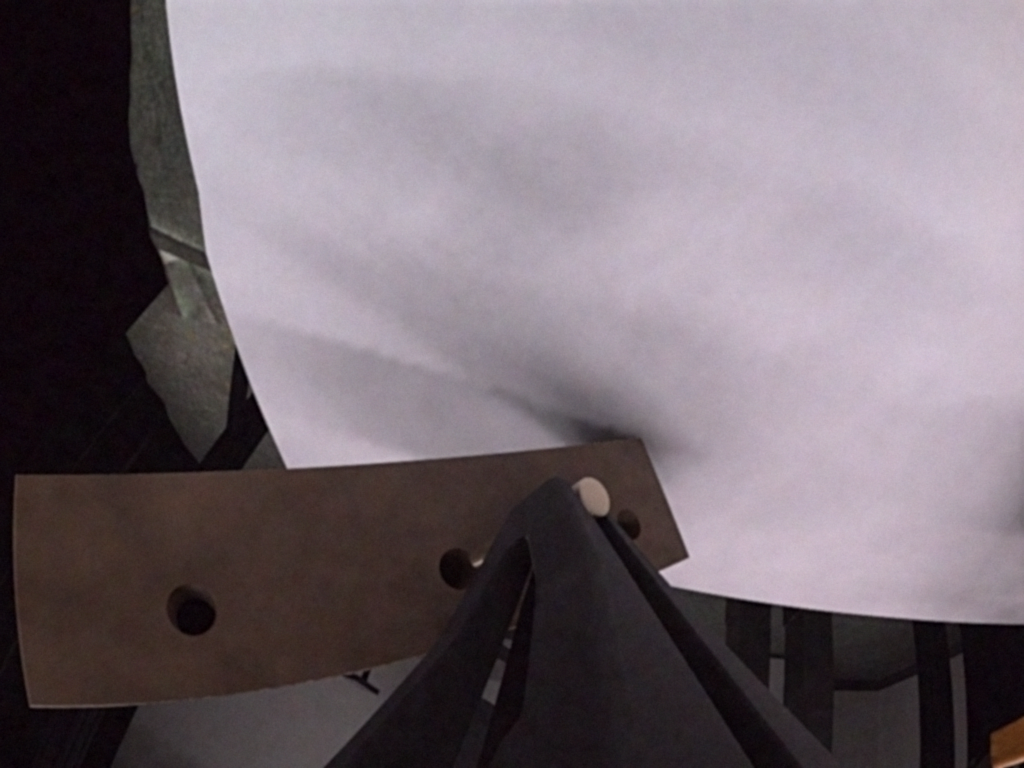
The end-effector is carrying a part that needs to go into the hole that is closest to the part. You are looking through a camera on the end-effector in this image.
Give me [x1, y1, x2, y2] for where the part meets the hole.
[420, 520, 520, 620]
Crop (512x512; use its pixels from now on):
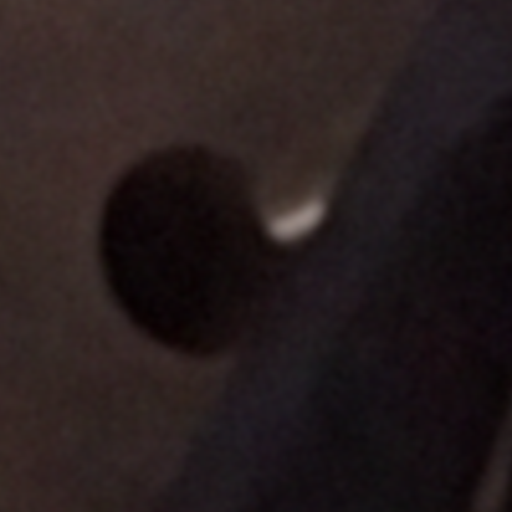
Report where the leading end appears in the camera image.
x=296, y=197
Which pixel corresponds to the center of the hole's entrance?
x=199, y=250
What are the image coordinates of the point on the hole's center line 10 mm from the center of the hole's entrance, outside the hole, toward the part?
x=290, y=205
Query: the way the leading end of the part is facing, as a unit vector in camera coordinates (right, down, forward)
[-0.59, 0.53, 0.61]
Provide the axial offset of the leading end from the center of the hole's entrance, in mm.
10.1
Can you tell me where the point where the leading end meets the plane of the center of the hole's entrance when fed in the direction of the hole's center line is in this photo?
x=203, y=242
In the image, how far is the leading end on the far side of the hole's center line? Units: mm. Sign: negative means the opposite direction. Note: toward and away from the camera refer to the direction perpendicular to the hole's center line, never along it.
0.4
